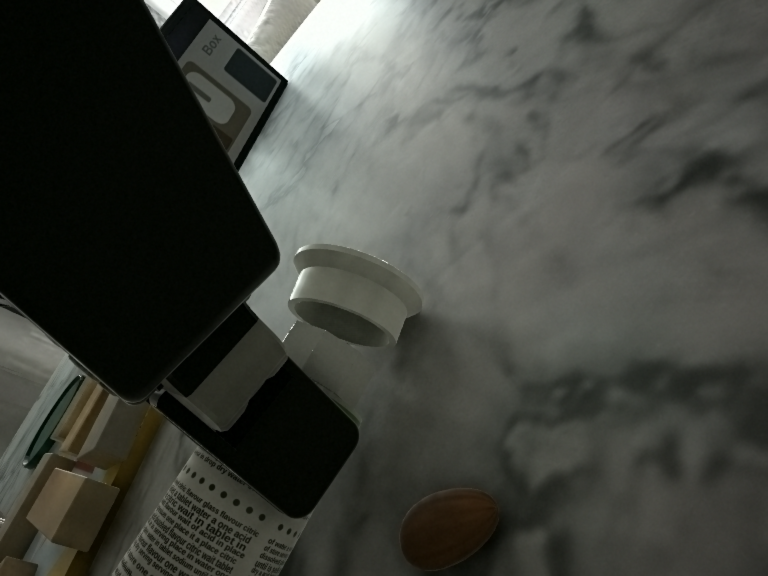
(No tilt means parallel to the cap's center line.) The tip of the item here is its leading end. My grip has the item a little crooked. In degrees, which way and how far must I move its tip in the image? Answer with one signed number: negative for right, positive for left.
10°
